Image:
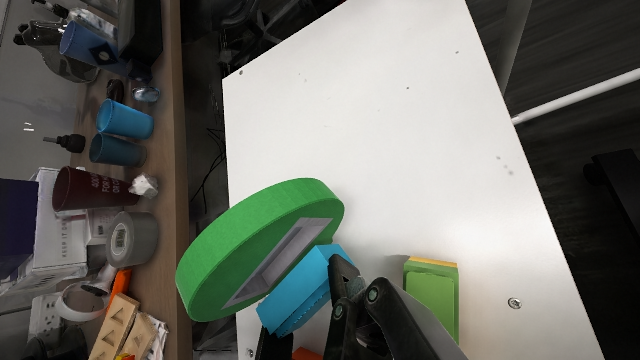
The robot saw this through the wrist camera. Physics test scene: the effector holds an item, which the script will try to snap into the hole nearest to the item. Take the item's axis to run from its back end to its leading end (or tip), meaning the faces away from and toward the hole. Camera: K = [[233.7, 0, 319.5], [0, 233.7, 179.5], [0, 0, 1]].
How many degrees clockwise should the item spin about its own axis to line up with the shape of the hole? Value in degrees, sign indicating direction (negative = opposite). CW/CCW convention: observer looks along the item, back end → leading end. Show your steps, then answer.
Across its leading end, its midline runs from (271, 303) to (328, 244)
Matched to the hole, that would run from (271, 303) to (328, 244)
So it's rolled about 0°
=> 0
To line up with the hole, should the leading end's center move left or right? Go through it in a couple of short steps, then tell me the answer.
Leading end at (298, 275), hole at (280, 261)
Gap along the axis ≈ 14.3 mm
Pushed straight in, it lands at (287, 258)
Its miss has a component of 6.6 px right
Scale that way ≈ 1.47 px/mm
Offset = 6.6 / 1.47 = 4.5 mm
=> Left
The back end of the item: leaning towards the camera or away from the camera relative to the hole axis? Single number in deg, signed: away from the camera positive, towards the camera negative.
-3
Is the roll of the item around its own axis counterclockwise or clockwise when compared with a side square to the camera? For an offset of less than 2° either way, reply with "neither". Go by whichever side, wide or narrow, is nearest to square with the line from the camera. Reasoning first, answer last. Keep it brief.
Across its leading end, its midline runs from (271, 303) to (328, 244)
Square to the camera, that would run from (257, 304) to (335, 248)
So it's rolled about 34° counterclockwise
=> Counterclockwise
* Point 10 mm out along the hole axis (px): (288, 272)
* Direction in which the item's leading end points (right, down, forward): [-0.57, -0.65, 0.51]
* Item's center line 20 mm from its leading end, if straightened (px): (315, 300)
